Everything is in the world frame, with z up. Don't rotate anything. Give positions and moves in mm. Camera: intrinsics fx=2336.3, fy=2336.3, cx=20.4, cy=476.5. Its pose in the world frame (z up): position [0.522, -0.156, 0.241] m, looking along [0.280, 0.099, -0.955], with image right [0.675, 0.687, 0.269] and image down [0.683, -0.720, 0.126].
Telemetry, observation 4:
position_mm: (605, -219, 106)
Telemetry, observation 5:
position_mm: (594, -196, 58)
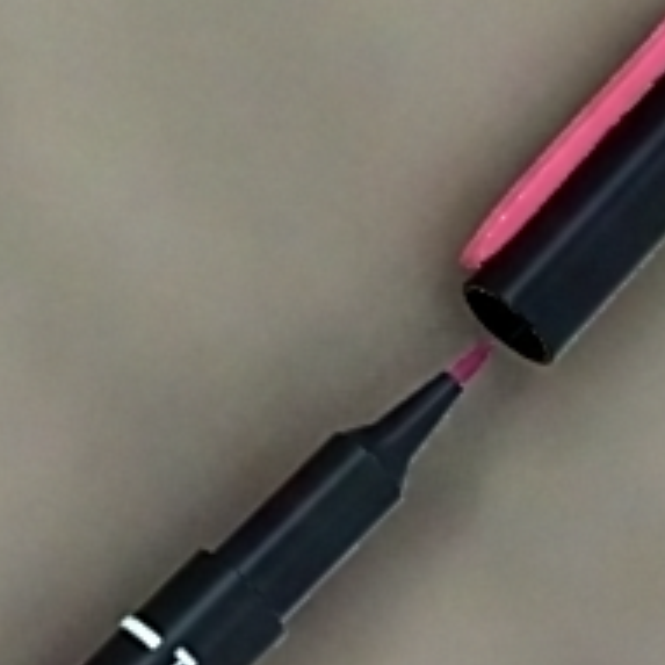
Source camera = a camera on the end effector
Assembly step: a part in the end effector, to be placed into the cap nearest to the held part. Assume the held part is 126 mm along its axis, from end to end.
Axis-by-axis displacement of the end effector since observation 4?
(-11, 23, -48)
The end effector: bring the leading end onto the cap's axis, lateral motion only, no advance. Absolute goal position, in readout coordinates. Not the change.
(595, -196, 56)
